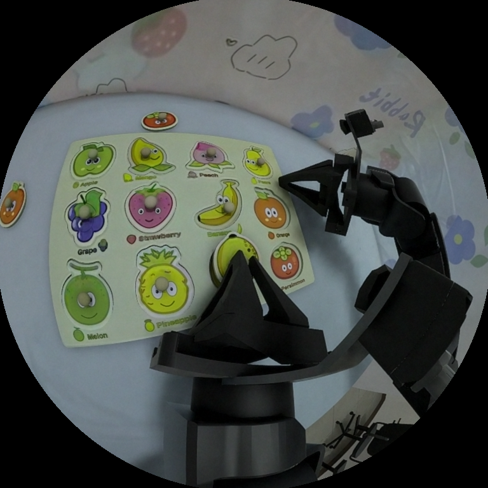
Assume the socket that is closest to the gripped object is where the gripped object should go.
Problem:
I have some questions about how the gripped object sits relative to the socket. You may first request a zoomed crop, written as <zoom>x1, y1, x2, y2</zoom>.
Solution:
<zoom>150, 210, 290, 350</zoom>
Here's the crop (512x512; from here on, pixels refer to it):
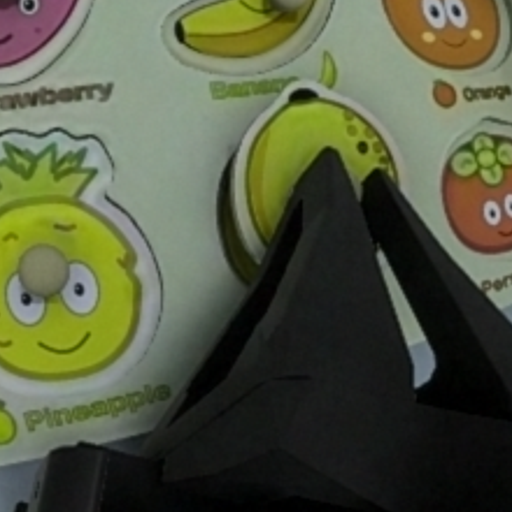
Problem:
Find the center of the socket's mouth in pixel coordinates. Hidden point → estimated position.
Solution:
(305, 217)
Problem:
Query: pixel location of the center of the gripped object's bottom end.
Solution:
(321, 193)
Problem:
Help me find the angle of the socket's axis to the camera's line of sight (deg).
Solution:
25
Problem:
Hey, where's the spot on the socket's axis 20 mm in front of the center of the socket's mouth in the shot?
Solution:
(339, 207)
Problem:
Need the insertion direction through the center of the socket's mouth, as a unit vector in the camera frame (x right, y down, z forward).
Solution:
[-0.46, 0.26, 0.85]
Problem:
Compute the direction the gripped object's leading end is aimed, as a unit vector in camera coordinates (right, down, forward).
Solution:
[-0.44, 0.20, 0.88]
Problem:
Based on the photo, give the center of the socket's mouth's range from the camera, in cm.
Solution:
16.8 cm
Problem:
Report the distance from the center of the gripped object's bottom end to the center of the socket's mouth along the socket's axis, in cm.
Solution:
0.9
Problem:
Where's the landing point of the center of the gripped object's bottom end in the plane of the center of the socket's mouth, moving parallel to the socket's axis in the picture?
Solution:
(307, 198)
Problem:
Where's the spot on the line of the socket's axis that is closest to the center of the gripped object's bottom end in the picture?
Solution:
(319, 213)
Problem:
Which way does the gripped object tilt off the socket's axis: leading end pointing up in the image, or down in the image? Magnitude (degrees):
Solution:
3 deg up
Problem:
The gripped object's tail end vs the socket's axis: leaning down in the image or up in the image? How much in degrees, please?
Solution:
3 deg down
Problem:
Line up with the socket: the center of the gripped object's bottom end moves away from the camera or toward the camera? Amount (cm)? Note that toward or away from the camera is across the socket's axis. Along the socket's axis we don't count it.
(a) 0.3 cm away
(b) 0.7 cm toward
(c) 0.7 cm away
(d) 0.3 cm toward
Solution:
d
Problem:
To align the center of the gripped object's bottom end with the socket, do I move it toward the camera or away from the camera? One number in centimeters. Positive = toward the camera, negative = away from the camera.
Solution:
0.3
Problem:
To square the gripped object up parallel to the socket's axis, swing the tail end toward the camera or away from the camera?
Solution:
Away
